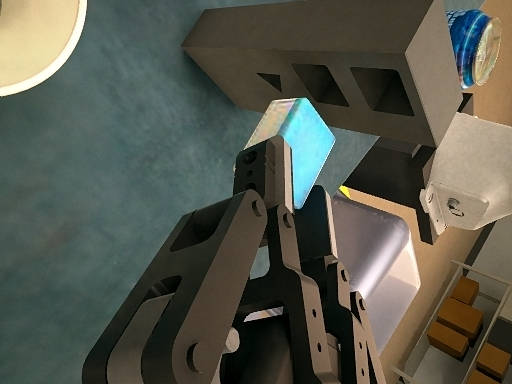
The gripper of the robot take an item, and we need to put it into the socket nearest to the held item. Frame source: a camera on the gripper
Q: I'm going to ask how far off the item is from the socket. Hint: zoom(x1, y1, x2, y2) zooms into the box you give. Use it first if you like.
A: zoom(260, 30, 400, 170)
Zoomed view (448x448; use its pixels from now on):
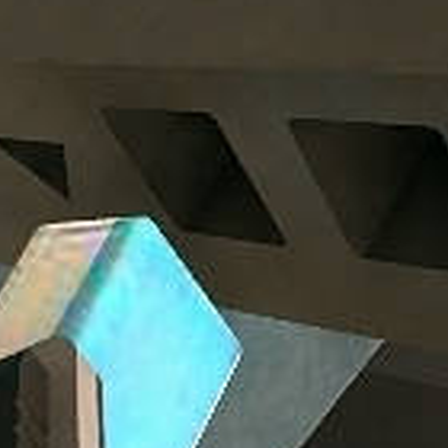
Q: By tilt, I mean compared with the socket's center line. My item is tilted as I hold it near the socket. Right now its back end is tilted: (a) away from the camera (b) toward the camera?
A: b
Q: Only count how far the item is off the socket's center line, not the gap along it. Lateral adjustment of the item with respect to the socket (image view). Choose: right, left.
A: Left
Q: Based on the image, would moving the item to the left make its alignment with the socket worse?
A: No
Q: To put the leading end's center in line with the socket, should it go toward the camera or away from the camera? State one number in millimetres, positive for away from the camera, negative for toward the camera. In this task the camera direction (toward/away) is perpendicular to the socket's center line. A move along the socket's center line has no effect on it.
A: 4.2
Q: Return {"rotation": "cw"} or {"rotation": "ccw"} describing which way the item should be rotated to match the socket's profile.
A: {"rotation": "cw"}
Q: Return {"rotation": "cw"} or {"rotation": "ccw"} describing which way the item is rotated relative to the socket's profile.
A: {"rotation": "ccw"}
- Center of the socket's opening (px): (193, 178)
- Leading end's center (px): (144, 284)
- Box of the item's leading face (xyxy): [38, 209, 249, 348]
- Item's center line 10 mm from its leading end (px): (116, 335)
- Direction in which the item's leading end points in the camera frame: [0.46, -0.84, 0.28]
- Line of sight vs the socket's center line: 62.9°
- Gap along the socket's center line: 21.4 mm
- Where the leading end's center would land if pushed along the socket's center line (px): (209, 172)
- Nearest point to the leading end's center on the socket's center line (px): (129, 287)
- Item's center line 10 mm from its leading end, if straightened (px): (113, 337)
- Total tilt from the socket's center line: 8.3°
